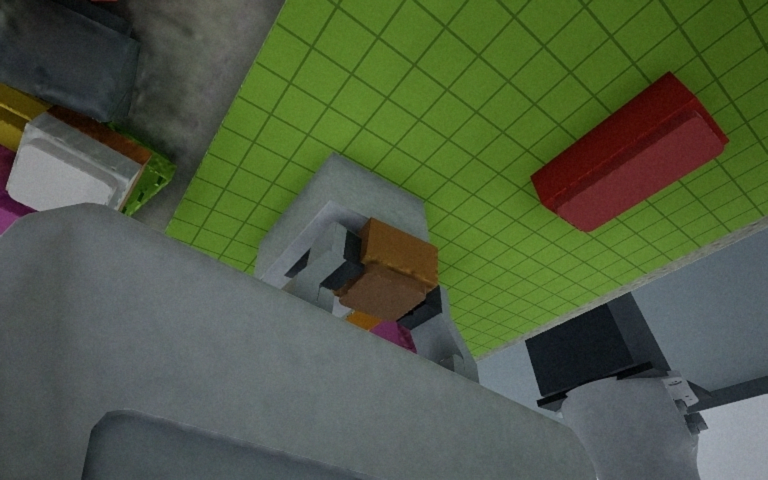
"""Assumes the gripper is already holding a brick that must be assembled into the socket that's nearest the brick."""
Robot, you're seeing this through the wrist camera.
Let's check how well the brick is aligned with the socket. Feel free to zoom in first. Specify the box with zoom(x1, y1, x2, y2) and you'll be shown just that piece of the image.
zoom(290, 20, 630, 360)
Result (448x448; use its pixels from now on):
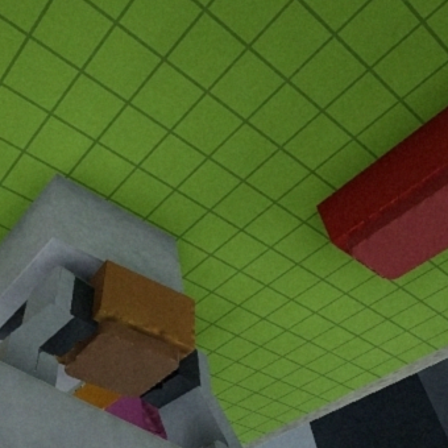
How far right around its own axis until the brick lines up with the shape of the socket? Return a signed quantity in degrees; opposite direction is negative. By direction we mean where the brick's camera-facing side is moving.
7
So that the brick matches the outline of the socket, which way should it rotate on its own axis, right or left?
Right
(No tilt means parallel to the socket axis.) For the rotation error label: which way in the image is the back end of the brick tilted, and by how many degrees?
Left, 7°
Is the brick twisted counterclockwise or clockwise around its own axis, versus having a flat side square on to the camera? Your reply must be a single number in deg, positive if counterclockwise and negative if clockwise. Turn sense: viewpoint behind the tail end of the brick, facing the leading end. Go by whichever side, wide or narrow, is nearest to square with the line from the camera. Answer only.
-27
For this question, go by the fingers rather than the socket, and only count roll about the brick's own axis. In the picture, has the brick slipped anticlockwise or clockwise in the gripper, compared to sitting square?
anticlockwise
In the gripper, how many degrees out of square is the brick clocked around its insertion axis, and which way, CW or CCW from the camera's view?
10° CCW
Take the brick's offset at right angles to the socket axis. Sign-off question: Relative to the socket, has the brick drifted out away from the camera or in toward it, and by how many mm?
In toward the camera, 17.4 mm
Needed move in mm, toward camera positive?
-17.4 mm
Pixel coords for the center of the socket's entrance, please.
(57, 329)
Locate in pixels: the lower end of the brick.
(126, 306)
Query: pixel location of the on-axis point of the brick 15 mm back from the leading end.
(122, 344)
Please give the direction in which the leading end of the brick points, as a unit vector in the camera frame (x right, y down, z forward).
[0.08, -0.76, 0.65]
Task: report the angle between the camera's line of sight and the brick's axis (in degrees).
51
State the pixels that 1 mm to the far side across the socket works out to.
1.7
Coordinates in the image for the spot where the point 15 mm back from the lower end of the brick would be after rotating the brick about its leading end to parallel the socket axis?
(128, 344)
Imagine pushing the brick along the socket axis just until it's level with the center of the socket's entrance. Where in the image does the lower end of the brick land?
(125, 296)
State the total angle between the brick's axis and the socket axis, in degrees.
7
